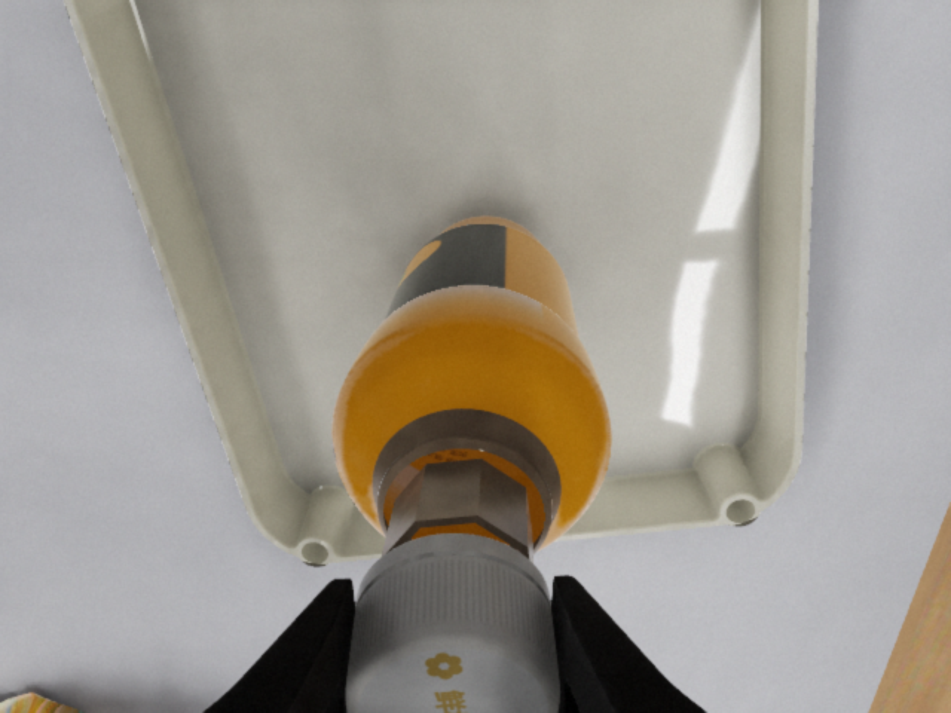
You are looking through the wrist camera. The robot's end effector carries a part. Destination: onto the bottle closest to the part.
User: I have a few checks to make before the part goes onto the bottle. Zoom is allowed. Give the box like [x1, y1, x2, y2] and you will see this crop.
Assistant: [260, 353, 620, 713]
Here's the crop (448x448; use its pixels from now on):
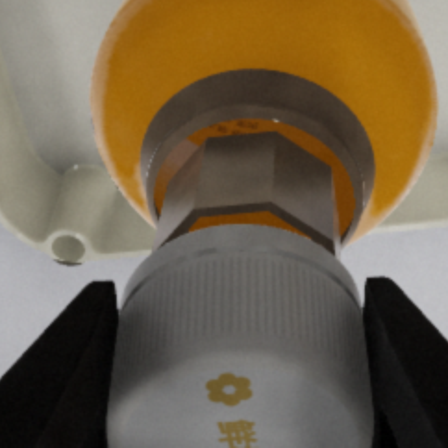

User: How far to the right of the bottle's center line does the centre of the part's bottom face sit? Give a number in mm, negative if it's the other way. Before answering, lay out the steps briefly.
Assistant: Leading end at (241, 314), bottle at (246, 278)
Gap along the axis ≈ 3.5 mm
Pushed straight on, it lands at (243, 295)
Its miss has a component of 2.3 px to the left
Scale that way ≈ 7.57 px/mm
Offset = 2.3 / 7.57 = 0.3 mm
So: -0.3

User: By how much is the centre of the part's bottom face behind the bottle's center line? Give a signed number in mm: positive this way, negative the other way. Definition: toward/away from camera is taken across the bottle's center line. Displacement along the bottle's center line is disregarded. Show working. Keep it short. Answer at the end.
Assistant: Leading end at (241, 314), bottle at (246, 278)
Gap along the axis ≈ 3.5 mm
Pushed straight on, it lands at (243, 295)
Its miss has a component of 16.9 px away from the viewer
Scale that way ≈ 5.8 px/mm
Offset = 16.9 / 5.8 = 2.9 mm
So: +2.9

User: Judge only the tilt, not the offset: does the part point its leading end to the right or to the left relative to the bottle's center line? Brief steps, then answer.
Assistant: Leading end at (241, 314)
10 mm back along its center line: (240, 379)
If it were straight, that would be at (235, 376)
The difference has a component of 6.1 px to the right
At about 8.38 px/mm, that's 6.1 / 8.38 = 0.7 mm
Its back end leans asin(0.7 / 10) = 4° that way, so its leading end points to the left
So: Left

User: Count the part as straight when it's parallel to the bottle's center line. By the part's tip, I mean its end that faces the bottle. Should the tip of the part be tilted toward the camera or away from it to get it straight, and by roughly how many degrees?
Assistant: Away from the camera, 2°

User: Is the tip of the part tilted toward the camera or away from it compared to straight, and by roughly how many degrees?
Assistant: Toward the camera, 2°

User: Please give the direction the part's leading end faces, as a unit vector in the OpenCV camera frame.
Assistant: [-0.02, -0.47, 0.88]

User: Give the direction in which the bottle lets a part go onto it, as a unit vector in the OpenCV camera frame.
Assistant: [0.05, -0.43, 0.90]

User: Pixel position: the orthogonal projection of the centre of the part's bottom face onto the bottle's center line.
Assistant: (245, 298)
